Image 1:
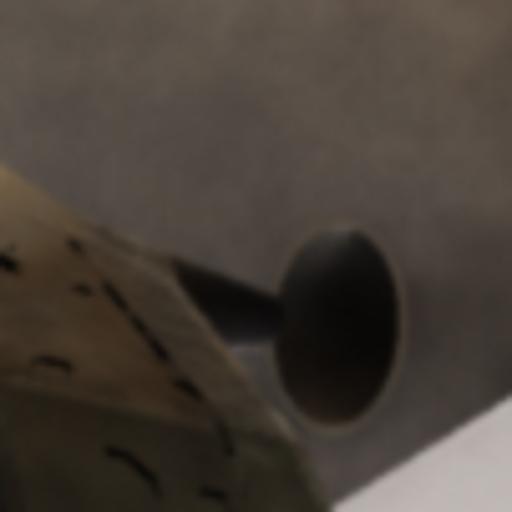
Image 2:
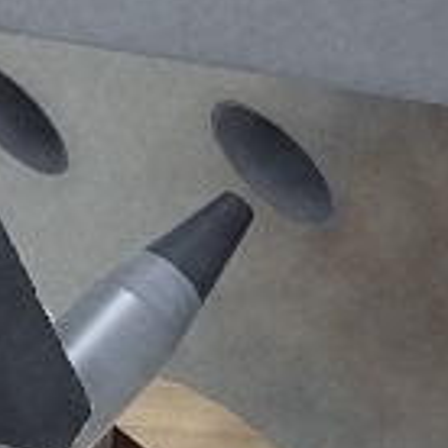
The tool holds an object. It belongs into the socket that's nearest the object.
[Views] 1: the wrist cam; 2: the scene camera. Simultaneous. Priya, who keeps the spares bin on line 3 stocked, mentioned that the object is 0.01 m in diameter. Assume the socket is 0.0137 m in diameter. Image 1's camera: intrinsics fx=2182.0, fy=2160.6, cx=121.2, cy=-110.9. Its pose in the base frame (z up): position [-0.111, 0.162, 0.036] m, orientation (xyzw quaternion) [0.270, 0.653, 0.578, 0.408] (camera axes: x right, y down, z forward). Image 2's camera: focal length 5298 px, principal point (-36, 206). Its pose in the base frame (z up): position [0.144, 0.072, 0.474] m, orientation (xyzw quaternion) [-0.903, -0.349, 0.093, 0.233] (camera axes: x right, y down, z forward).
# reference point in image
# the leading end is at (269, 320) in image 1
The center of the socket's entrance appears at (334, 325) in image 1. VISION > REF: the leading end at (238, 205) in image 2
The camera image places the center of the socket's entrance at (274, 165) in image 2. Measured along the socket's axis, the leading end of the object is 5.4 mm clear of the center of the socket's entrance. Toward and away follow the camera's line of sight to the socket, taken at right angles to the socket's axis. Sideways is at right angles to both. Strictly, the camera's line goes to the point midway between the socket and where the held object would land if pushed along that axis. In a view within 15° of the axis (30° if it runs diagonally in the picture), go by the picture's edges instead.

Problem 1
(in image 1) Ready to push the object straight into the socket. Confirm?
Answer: No. Tilt the object's back end 2 degrees towards the camera, pivoting on its leading end. Then push it straight in.
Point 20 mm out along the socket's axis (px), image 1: (95, 301)
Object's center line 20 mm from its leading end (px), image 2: (95, 359)
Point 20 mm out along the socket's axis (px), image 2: (125, 311)
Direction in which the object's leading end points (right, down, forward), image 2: [0.64, -0.68, 0.35]
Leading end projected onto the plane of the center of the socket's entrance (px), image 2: (278, 166)
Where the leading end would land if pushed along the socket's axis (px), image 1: (329, 326)

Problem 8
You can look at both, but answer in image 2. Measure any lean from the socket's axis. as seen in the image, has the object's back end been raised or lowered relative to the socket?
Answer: it's been lowered.
